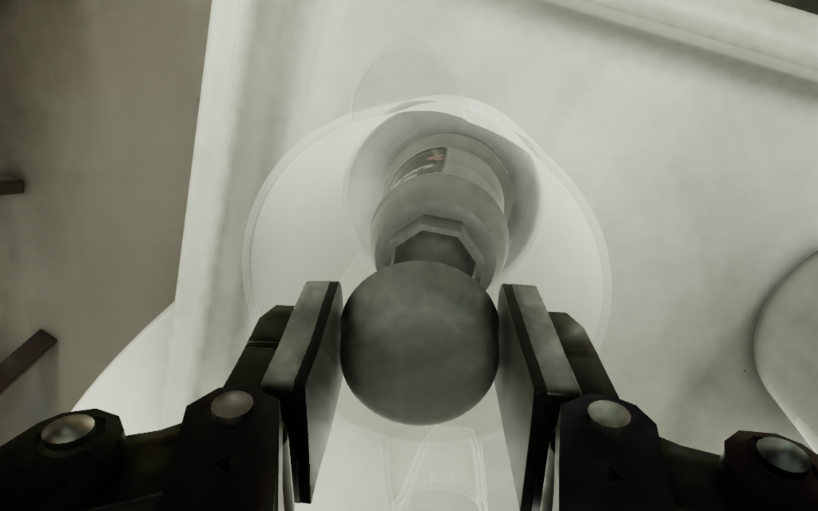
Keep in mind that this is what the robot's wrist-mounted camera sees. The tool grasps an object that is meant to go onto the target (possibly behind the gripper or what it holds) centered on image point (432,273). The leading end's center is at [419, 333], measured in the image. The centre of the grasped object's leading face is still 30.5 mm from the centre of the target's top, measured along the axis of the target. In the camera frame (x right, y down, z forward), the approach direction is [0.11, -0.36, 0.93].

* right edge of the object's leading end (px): [498, 346]
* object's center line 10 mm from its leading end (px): [419, 362]
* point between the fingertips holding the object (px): [419, 328]
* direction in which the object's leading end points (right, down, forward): [0.03, -0.40, 0.92]
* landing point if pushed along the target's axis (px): [431, 273]
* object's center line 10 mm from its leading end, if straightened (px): [414, 360]

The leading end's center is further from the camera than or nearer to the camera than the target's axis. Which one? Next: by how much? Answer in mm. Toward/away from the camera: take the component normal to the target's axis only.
further, 0.1 mm

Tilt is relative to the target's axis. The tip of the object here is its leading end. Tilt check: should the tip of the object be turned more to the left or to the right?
right

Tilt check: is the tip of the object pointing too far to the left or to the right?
left
